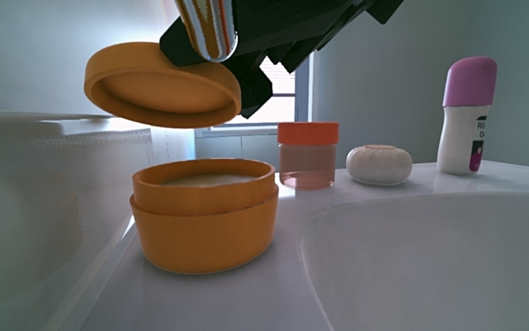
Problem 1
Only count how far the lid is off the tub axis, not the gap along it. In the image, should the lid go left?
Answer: No

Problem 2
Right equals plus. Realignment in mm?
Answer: 16.1 mm

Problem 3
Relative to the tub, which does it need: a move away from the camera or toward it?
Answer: toward

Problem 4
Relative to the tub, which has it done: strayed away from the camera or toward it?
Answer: away

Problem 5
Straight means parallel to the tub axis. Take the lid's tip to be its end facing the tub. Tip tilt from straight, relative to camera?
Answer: 20° toward the camera.

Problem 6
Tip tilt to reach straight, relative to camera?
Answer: 20° away from the camera.

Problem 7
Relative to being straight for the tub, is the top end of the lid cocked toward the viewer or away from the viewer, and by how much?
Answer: Away from the viewer, 20°

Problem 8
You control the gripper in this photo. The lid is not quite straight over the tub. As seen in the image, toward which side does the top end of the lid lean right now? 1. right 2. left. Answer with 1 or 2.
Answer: 1

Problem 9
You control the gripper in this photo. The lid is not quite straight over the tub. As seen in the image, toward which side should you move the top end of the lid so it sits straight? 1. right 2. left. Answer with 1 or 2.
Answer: 2

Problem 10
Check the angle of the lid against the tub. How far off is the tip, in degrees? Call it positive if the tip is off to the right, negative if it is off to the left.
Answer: -4°
